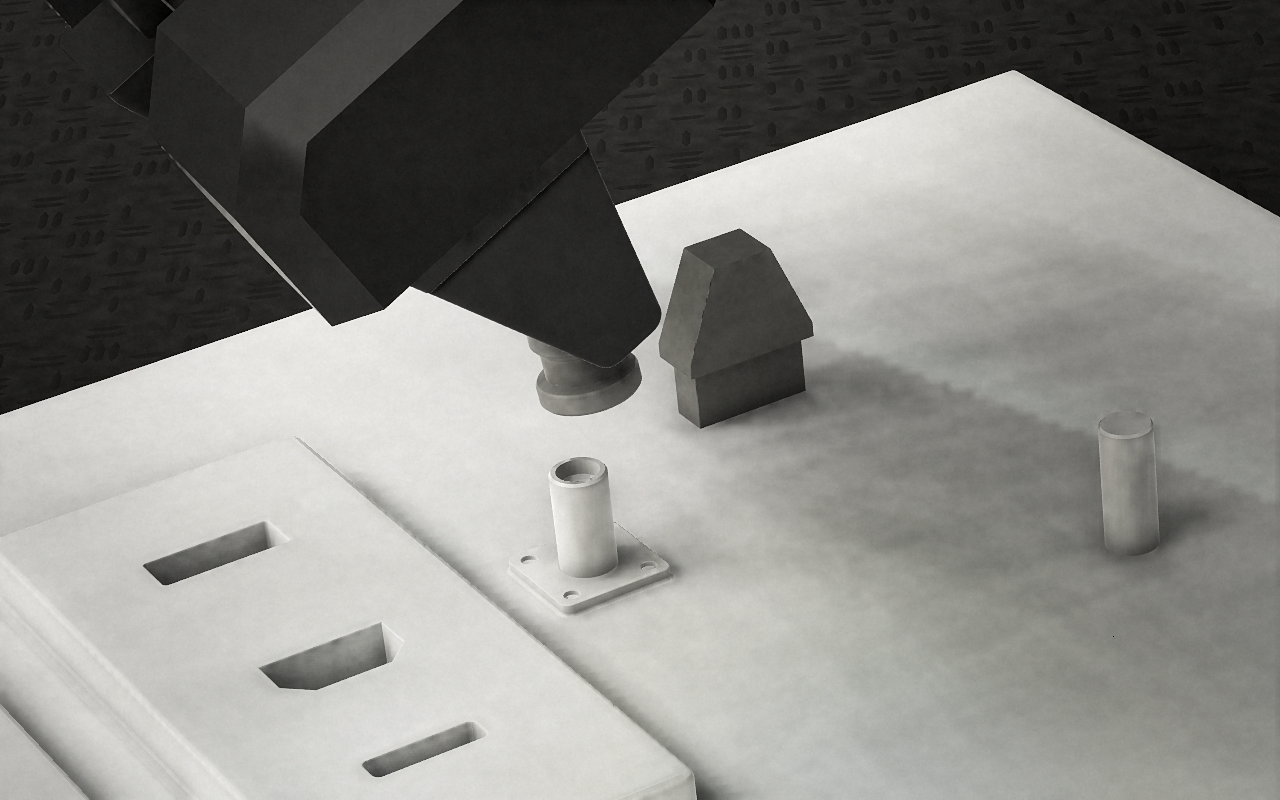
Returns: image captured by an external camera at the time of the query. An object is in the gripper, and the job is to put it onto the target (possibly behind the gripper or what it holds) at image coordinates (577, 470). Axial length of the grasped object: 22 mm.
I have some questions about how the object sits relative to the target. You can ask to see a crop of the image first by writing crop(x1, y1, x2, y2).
crop(510, 320, 730, 540)
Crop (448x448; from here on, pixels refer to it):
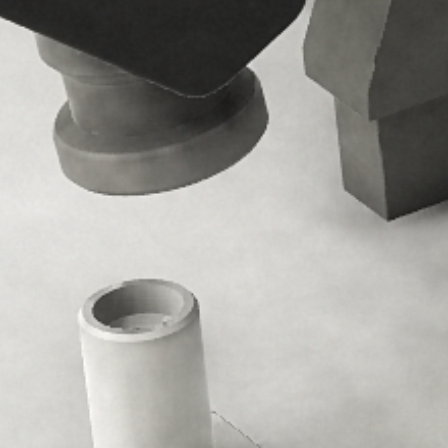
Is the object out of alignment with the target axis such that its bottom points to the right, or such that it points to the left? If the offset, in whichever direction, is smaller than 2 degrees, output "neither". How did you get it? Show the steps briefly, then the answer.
Bottom at (166, 146)
10 mm back along its center line: (131, 16)
If it were straight, that would be at (150, 15)
The difference has a component of 19.2 px to the left
At about 14.85 px/mm, that's 19.2 / 14.85 = 1.3 mm
Its back end leans asin(1.3 / 10) = 7° that way, so its bottom points to the right
Answer: Right
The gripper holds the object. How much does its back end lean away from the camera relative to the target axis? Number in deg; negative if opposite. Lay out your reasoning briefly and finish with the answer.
If it were straight, the object would be seen about 62° from end-on
It's seen about 64° from end-on
Its back end leans 64 - 62 = 2° further from the camera, so its bottom points nearer to the camera
Answer: 2
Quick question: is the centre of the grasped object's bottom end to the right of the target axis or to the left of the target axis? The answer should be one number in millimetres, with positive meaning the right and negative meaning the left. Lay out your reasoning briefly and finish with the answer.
Bottom at (166, 146), target at (137, 306)
Gap along the axis ≈ 11.4 mm
Pushed straight on, it lands at (183, 293)
Its miss has a component of 46.9 px to the right
Scale that way ≈ 14.64 px/mm
Offset = 46.9 / 14.64 = 3.2 mm
Answer: 3.2
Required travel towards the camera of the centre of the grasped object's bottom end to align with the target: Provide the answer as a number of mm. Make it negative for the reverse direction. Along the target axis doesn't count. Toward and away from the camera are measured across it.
1.1
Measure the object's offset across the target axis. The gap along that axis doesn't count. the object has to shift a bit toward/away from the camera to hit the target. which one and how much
toward, 1.1 mm
